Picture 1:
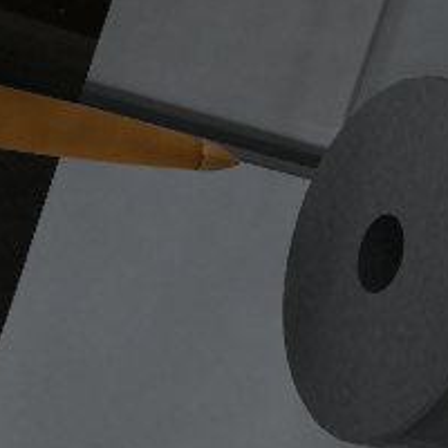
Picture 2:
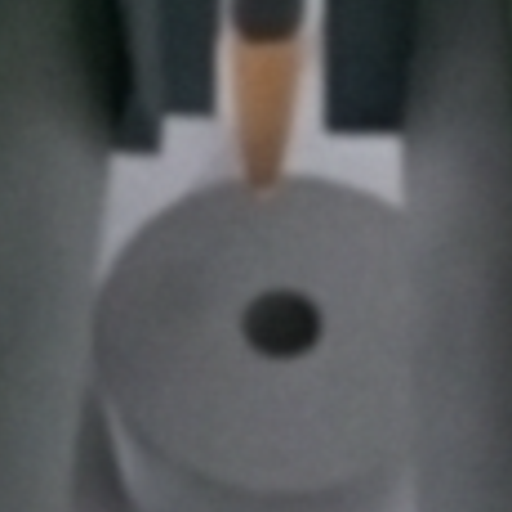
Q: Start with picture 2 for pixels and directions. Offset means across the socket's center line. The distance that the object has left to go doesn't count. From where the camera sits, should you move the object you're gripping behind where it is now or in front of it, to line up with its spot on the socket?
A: In front
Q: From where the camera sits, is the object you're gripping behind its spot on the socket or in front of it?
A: Behind
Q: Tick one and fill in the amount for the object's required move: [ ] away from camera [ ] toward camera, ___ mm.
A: Toward camera, 8 mm
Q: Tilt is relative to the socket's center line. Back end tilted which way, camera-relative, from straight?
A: Toward the camera.
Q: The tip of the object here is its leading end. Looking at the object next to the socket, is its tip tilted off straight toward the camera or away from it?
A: Its tip is tilted off away from the camera.
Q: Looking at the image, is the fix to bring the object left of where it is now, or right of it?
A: The fix is to bring it right.
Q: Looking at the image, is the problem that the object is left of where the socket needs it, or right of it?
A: It's left of it.
